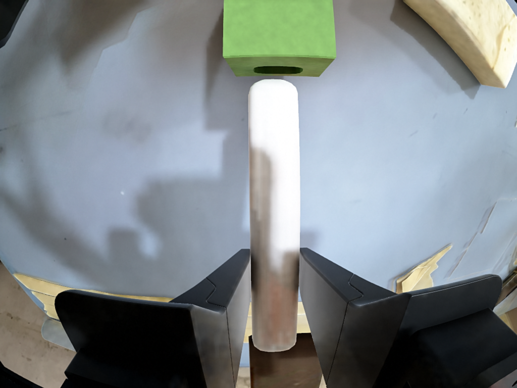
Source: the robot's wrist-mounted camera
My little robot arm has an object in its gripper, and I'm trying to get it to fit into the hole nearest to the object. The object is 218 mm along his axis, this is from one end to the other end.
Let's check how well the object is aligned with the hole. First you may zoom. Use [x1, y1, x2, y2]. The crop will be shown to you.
[160, 50, 360, 250]
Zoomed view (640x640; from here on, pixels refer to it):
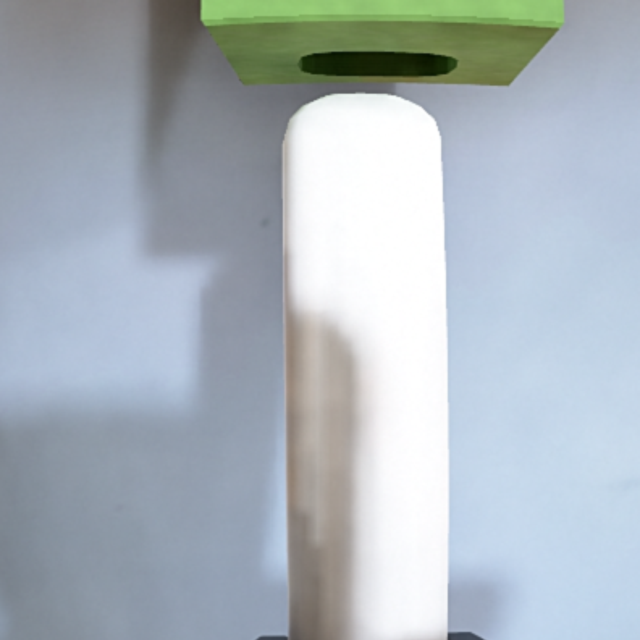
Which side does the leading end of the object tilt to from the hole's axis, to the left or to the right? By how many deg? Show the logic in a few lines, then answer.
Leading end at (360, 97)
50 mm back along its center line: (366, 487)
If it were straight, that would be at (361, 475)
The difference has a component of 5.6 px to the right
At about 7.76 px/mm, that's 5.6 / 7.76 = 0.7 mm
Its back end leans asin(0.7 / 50) = 1° that way, so its leading end points to the left
So: left, 1 degree
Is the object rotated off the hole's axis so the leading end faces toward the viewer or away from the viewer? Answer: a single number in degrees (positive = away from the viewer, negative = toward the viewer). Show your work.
If it were straight, the object would be seen about 79° from end-on
It's seen about 68° from end-on
Its back end leans 79 - 68 = 11° toward the viewer, so its leading end points away from the viewer
So: 11
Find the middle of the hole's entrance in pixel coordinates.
(377, 64)
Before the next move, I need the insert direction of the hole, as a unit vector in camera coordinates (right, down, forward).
[-0.01, -0.97, -0.23]
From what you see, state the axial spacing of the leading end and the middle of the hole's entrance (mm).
4.6 mm
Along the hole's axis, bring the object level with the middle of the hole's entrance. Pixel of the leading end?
(359, 63)
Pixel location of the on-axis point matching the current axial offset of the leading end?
(378, 98)
